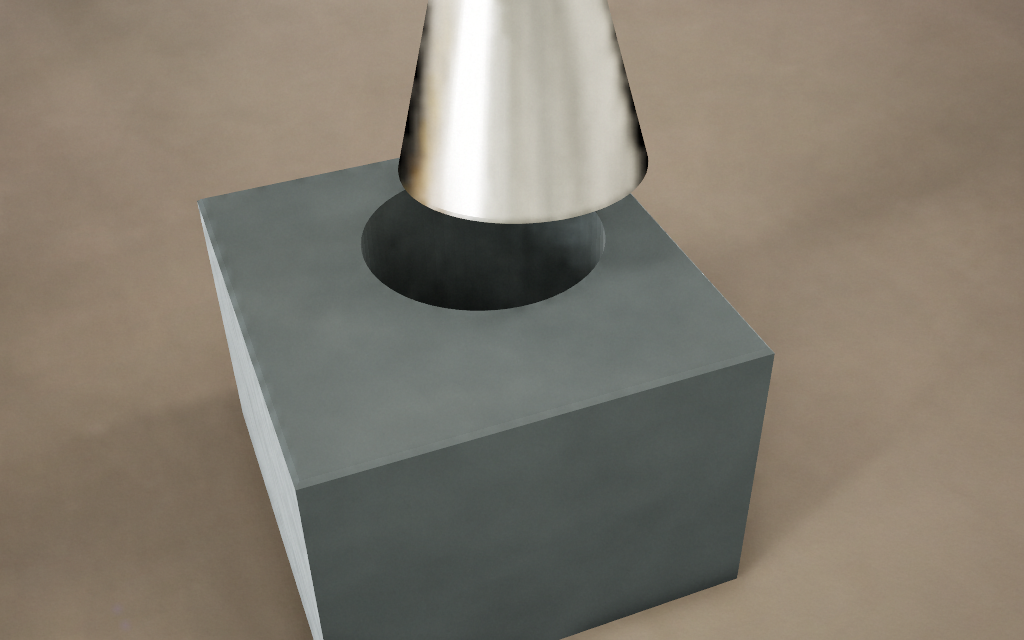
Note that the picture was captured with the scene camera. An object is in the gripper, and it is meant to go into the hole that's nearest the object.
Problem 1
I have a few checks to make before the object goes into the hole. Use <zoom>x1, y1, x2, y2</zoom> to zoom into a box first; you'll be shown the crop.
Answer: <zoom>140, 0, 750, 610</zoom>
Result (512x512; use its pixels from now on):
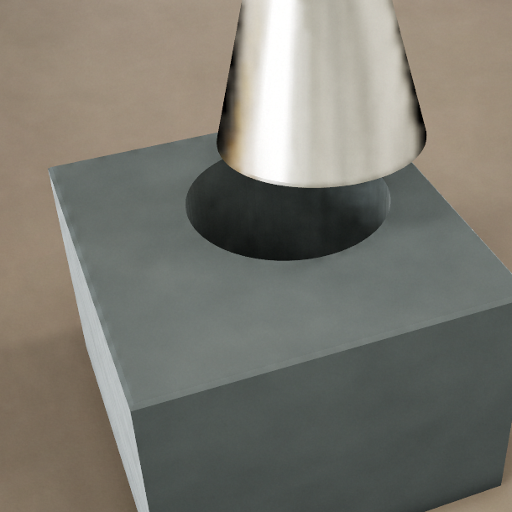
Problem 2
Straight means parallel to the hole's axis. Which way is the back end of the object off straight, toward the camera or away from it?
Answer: Away from the camera, by 5°.
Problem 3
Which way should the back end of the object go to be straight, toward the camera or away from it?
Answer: Toward the camera, by 5°.
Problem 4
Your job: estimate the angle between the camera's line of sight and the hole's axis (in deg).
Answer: 56
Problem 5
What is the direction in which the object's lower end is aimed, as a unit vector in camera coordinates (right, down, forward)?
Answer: [0.04, 0.84, 0.55]
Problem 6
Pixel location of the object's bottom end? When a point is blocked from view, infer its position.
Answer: (321, 138)
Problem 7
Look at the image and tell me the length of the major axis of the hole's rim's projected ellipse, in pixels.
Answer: 205
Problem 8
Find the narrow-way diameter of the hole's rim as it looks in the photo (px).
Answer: 115
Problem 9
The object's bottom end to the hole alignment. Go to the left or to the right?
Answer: Left
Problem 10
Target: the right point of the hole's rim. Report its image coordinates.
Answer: (390, 195)
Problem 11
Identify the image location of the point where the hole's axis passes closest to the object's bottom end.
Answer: (285, 129)
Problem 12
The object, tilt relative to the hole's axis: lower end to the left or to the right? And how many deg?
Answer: 1 degree right
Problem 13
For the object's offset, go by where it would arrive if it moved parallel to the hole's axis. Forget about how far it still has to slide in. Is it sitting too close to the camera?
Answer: Yes
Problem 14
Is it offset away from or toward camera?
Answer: Toward
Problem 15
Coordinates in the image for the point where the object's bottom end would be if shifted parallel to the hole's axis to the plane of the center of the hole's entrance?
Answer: (322, 207)
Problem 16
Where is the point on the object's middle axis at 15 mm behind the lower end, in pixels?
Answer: (318, 63)
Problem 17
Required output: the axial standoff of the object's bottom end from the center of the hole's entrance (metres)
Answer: 0.016
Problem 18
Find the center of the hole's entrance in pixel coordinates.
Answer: (288, 197)
